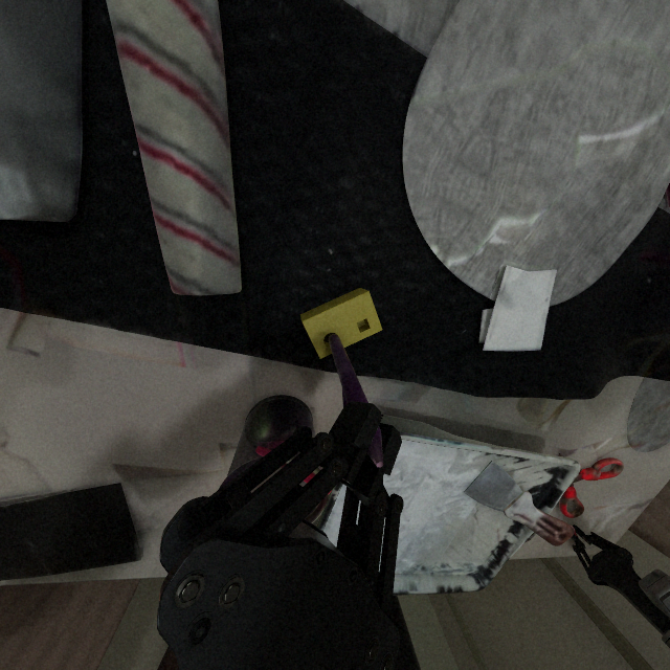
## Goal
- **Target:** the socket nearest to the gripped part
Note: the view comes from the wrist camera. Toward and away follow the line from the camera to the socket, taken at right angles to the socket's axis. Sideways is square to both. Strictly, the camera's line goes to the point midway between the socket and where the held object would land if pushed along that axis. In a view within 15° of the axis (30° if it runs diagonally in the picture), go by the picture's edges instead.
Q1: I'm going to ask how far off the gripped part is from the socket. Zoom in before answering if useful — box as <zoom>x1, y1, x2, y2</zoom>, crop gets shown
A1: <zoom>280, 280, 390, 390</zoom>
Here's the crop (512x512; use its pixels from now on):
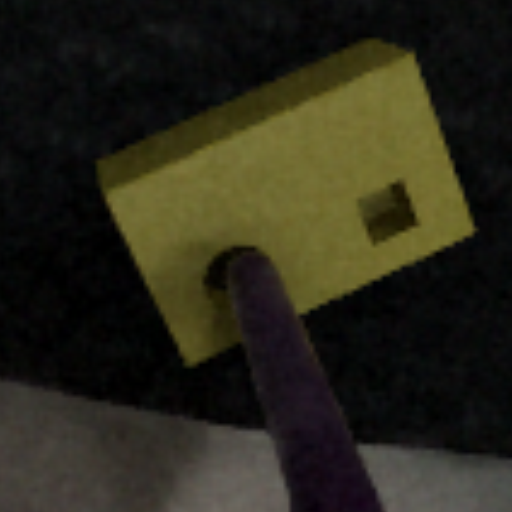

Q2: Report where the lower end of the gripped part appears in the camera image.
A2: [250, 272]

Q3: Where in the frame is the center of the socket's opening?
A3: [240, 280]

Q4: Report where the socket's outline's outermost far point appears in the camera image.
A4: [257, 311]

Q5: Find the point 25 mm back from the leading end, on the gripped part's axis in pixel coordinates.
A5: [266, 318]

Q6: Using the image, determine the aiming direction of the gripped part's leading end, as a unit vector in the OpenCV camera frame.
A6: [-0.12, -0.34, 0.93]

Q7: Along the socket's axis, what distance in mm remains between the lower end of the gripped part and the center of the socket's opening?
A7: Unclear from this far: roughly 0 to 20 mm. A closer look would settle it.

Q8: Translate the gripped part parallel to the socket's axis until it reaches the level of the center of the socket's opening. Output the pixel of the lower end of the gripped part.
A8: [249, 270]

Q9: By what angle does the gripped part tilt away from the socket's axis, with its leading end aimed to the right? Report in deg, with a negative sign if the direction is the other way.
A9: 4

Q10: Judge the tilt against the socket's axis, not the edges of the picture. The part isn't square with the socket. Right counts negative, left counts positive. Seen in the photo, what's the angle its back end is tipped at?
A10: 4°

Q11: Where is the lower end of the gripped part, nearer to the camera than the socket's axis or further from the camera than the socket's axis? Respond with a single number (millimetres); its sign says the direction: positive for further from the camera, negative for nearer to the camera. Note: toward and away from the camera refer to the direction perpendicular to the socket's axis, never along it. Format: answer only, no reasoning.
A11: -1.2
